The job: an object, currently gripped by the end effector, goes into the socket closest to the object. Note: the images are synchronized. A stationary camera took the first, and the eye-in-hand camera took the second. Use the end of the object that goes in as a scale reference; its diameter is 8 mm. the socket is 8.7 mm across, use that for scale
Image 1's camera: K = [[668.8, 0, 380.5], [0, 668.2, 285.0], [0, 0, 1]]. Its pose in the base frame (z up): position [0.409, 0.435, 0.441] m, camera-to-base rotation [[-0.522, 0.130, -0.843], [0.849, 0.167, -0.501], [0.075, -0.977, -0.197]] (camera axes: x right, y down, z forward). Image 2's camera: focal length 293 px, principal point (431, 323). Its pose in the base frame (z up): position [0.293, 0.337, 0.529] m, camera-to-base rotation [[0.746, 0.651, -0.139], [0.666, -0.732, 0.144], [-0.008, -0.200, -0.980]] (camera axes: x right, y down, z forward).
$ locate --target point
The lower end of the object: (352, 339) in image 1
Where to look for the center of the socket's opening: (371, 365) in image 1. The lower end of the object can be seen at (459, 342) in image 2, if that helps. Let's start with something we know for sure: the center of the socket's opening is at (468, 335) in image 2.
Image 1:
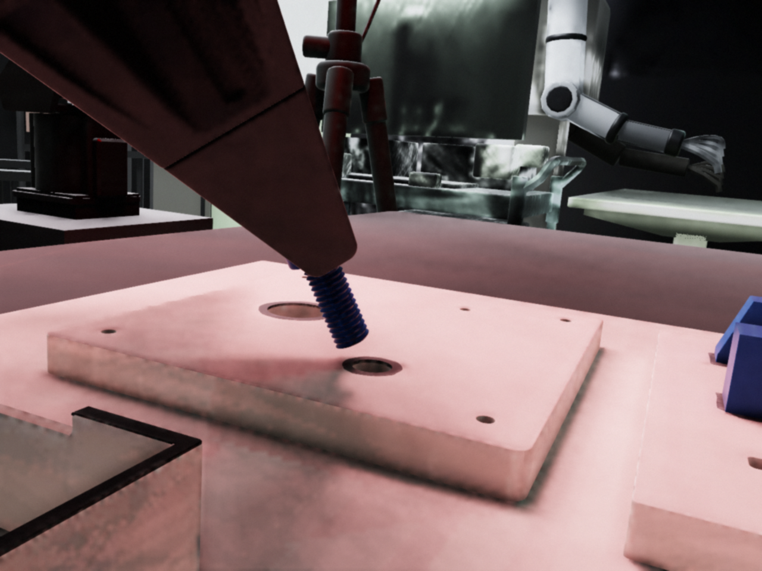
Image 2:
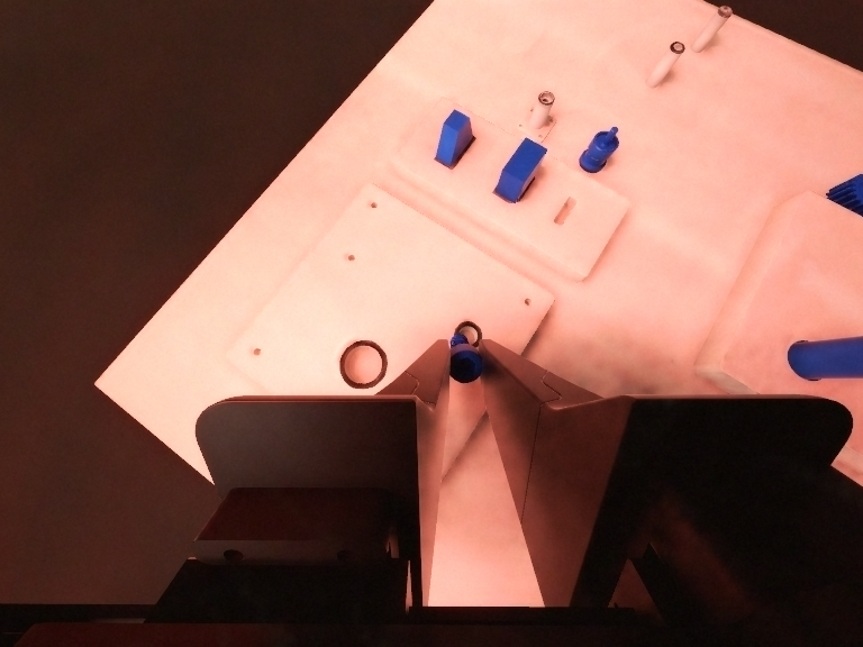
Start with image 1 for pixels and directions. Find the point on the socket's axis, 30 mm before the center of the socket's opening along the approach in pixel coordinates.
(382, 227)
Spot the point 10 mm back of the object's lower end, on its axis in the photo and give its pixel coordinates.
(335, 299)
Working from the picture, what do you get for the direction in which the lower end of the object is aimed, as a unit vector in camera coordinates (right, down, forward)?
[0.36, 0.89, 0.26]
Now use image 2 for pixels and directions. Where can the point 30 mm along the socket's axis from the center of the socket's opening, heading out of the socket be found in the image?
(477, 322)
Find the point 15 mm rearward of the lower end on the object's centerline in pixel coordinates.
(462, 354)
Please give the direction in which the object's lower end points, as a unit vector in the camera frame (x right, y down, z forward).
[0.01, -0.25, 0.97]
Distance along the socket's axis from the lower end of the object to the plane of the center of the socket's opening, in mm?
4 mm
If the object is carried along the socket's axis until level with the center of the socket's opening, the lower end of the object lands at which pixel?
(458, 343)
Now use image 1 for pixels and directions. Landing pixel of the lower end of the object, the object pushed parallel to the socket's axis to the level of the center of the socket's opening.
(351, 358)
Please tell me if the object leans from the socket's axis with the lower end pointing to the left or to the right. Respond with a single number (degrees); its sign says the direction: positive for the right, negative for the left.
26
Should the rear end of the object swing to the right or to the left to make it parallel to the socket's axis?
Right
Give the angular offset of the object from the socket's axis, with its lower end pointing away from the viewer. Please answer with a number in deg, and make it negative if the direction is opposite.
5
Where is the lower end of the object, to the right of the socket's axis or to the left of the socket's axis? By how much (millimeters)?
Left, 5 mm
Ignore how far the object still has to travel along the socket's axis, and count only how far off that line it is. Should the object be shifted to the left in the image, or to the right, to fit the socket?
It should be shifted to the right.
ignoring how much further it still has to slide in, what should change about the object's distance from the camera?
make it closer
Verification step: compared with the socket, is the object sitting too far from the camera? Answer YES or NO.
YES
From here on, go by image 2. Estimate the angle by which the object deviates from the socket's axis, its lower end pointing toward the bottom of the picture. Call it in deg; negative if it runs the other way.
-26
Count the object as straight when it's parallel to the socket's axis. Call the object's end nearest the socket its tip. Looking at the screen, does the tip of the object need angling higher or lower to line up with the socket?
Lower
